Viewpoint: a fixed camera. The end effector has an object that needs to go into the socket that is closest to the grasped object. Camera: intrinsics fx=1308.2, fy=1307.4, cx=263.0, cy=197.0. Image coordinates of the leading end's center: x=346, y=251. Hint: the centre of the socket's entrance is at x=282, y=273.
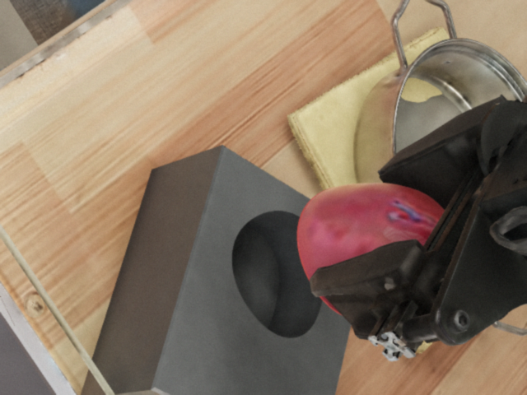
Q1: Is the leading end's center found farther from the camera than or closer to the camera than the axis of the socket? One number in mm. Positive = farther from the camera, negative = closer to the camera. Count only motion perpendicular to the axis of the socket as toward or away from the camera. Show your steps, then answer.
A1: Leading end at x=346, y=251, socket at x=282, y=273
Gap along the axis ≈ 31.7 mm
Pushed straight in, it lands at x=282, y=265
Its miss has a component of 1.2 px farther from the camera
Scale that way ≈ 2.21 px/mm
Offset = 1.2 / 2.21 = 0.5 mm
Answer: +0.5
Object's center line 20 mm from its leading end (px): x=390, y=243
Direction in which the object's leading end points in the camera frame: [-0.64, 0.16, 0.75]
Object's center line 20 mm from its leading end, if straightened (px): x=390, y=242
